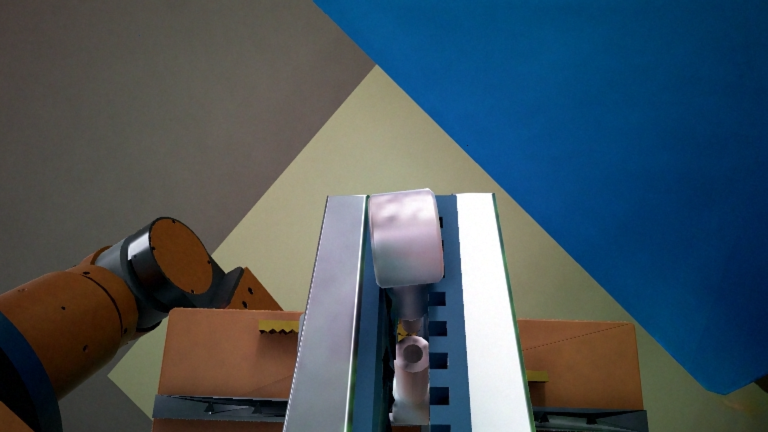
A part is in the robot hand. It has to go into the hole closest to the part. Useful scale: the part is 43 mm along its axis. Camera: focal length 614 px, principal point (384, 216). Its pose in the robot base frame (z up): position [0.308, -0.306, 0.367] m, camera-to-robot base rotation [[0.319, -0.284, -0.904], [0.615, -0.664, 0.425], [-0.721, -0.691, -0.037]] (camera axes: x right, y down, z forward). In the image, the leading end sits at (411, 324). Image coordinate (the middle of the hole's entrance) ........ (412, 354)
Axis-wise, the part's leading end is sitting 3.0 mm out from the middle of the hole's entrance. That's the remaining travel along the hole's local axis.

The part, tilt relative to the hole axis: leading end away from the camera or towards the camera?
away

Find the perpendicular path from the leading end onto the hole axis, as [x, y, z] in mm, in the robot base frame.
[1.0, -3.0, -2.5]

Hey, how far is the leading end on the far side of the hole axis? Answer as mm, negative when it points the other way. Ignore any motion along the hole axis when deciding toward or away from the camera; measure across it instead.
4

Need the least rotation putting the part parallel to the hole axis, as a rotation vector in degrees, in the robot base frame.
[-3, -1, 8]

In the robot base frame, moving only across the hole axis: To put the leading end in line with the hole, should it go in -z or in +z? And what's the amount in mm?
2 mm -z

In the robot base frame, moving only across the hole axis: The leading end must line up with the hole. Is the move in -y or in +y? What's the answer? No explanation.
-y

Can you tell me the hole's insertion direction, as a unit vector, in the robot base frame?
[-0.92, 0.00, -0.39]

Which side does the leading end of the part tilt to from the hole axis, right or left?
right

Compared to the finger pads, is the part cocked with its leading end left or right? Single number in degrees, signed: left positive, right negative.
0
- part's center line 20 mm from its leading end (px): (408, 287)
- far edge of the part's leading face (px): (412, 315)
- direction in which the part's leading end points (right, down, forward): [0.06, 0.41, 0.91]
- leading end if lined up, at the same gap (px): (413, 347)
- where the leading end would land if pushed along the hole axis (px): (410, 331)
